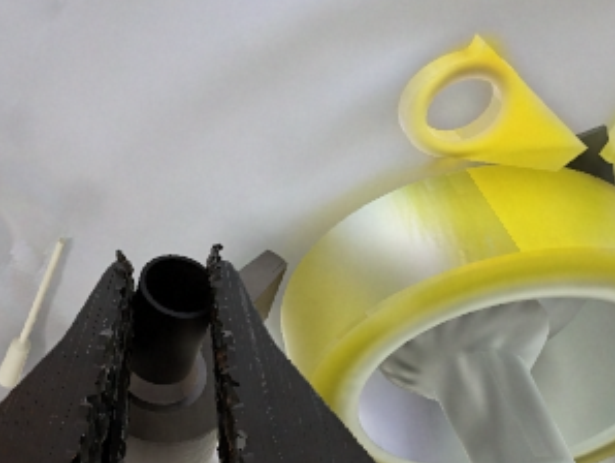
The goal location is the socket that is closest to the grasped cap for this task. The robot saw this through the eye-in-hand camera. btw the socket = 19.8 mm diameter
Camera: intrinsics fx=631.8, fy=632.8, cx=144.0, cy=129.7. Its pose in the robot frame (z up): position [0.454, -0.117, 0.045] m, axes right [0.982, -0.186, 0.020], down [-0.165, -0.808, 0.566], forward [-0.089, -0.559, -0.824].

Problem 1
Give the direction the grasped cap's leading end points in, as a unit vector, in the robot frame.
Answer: [-0.36, -0.93, 0.00]
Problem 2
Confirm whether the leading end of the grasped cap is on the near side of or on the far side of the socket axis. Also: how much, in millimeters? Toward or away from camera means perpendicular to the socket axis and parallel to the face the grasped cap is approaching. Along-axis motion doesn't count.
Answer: 1.9 mm to the far side
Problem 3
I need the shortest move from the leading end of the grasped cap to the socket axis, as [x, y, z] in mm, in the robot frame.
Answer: [0.2, -0.1, 2.0]
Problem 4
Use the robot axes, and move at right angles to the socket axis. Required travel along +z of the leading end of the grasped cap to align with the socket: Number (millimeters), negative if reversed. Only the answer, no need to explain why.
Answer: 2.0
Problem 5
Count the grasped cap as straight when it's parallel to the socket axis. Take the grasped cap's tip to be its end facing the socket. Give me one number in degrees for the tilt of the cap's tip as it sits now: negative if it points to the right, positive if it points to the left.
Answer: +2°
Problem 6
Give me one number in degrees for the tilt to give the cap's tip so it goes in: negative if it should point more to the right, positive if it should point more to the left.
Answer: -2°
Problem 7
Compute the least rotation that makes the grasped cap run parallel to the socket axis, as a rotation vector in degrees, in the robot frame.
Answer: [0, 0, 2]
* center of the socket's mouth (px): (157, 366)
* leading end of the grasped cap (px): (158, 354)
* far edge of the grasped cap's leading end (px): (165, 325)
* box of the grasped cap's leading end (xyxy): [121, 323, 194, 388]
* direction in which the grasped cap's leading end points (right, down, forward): [-0.18, 0.81, 0.56]
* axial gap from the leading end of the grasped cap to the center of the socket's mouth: 1.8 mm
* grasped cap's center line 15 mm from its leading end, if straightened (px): (168, 313)
